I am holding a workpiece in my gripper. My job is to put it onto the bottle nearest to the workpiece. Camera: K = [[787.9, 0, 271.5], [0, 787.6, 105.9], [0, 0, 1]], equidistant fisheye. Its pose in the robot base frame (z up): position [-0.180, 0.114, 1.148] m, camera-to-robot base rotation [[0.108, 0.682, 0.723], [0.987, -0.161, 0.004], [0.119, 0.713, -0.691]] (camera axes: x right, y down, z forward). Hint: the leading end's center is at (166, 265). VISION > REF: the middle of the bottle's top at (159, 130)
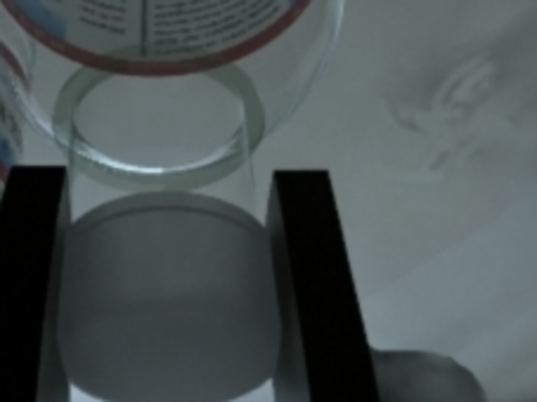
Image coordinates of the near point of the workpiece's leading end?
(164, 190)
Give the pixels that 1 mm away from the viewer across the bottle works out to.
4.9
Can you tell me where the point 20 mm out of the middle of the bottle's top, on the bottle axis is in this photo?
(163, 250)
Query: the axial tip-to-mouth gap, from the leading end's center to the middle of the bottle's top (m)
0.0190
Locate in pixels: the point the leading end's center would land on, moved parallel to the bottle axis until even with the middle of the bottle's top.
(162, 154)
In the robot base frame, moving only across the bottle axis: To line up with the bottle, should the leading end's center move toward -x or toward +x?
-x
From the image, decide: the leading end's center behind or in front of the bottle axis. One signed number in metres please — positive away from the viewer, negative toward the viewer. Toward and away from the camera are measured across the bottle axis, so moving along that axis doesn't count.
+0.0051
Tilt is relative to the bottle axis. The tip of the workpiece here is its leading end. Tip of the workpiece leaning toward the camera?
No
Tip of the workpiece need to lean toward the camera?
Yes
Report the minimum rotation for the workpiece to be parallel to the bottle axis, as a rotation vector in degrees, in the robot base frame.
[0, 5, 0]
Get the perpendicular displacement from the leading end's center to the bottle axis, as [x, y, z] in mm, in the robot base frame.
[-5.1, 0.6, 0.0]
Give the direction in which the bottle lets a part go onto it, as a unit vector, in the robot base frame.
[0.00, 0.00, -1.00]
